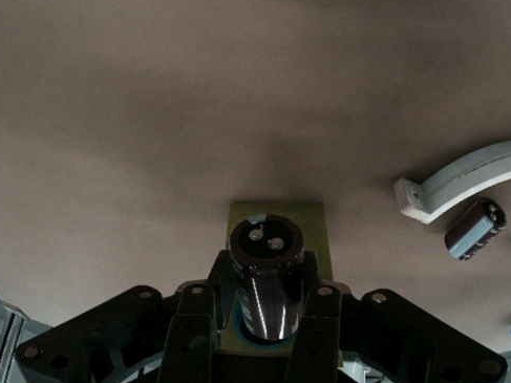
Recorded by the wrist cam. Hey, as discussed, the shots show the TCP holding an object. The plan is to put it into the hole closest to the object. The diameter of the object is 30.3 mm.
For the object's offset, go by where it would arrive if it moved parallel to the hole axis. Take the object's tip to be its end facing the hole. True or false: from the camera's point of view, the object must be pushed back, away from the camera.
True

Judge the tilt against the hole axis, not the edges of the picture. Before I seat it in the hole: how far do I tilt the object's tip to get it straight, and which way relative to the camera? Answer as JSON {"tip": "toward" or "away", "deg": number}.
{"tip": "away", "deg": 12}

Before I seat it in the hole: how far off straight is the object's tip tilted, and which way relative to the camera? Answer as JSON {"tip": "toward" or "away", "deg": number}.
{"tip": "toward", "deg": 12}

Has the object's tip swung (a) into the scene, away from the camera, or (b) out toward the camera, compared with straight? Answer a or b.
b

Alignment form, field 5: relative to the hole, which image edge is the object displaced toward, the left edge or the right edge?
Right edge
